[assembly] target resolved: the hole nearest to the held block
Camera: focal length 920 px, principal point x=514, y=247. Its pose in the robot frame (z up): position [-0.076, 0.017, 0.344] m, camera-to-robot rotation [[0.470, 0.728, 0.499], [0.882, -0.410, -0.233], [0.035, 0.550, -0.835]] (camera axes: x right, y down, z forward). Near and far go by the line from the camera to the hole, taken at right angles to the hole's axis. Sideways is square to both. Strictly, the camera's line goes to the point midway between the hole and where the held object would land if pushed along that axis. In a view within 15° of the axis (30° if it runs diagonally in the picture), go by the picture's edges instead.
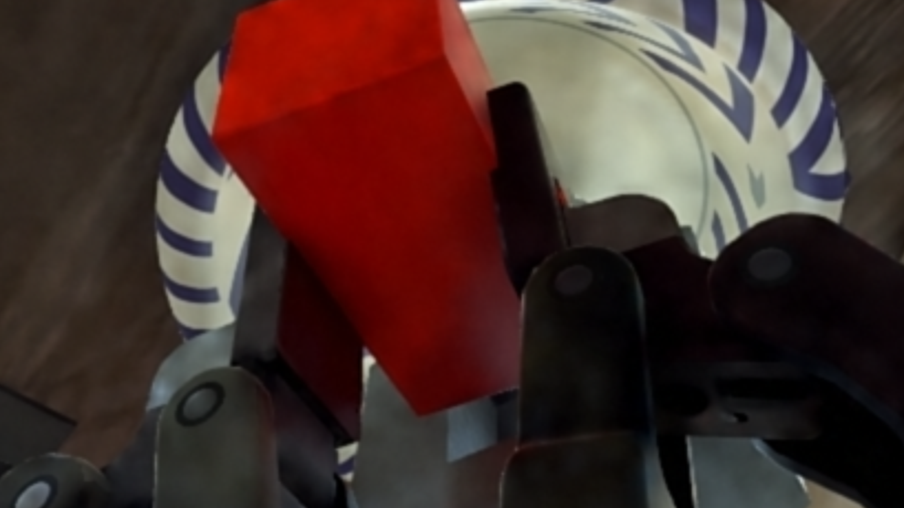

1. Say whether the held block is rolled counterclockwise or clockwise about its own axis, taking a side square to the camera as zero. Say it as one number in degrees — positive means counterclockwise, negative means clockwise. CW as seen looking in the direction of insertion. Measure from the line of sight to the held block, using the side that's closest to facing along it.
-17
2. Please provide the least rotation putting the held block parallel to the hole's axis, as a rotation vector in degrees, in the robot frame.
[0, -10, 8]
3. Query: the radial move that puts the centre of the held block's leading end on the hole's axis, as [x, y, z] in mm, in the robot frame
[0.0, 0.7, 1.7]
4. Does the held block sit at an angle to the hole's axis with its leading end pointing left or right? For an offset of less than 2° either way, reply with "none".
Left
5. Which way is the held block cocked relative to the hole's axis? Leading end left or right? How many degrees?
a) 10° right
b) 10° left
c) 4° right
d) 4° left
d
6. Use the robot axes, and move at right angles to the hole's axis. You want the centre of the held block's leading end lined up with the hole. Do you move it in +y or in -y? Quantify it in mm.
1 mm +y
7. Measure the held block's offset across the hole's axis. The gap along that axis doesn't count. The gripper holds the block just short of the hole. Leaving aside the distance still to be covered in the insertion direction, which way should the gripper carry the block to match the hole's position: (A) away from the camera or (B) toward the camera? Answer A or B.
B
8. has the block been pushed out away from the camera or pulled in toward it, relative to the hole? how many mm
pushed out away from the camera, 2 mm
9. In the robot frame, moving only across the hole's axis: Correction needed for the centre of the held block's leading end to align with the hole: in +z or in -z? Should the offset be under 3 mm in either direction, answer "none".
none
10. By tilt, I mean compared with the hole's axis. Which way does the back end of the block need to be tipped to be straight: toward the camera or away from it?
The back end needs to be tipped away from the camera.
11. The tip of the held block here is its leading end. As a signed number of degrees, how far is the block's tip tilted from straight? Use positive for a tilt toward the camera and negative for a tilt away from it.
-13°
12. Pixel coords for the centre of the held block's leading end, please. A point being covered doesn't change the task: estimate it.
x=494, y=325
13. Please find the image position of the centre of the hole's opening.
x=524, y=367
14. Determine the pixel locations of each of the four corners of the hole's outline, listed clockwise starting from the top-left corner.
x=450, y=345, x=595, y=281, x=615, y=395, x=445, y=464
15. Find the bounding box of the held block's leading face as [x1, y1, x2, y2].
[411, 239, 593, 421]
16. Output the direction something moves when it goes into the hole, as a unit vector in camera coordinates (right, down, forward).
[0.47, 0.73, 0.50]
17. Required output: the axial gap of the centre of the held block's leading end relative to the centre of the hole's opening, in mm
9
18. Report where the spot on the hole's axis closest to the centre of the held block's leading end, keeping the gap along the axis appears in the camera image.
x=498, y=330
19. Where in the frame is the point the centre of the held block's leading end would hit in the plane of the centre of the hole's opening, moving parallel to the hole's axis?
x=520, y=362
